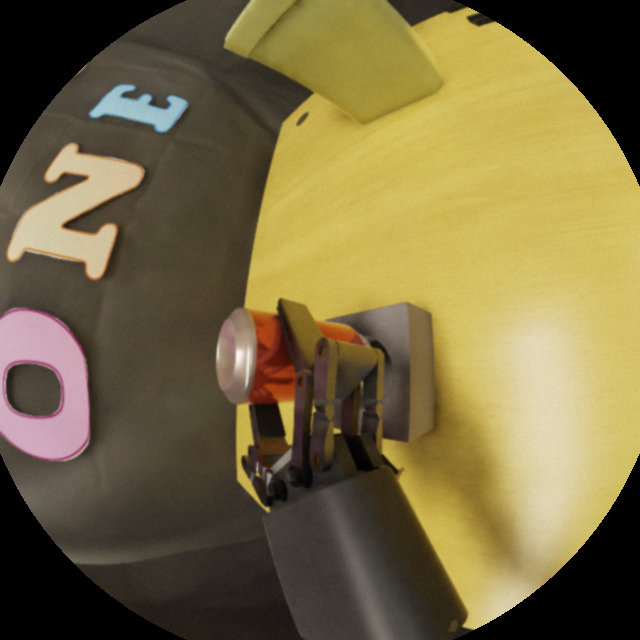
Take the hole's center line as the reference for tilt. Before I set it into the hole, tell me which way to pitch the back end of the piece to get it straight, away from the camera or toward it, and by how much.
Toward the camera by 3.7°
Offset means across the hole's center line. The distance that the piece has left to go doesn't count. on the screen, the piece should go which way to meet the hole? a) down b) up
a
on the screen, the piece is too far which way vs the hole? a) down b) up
b
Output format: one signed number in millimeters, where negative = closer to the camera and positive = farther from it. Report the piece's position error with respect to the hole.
7.7
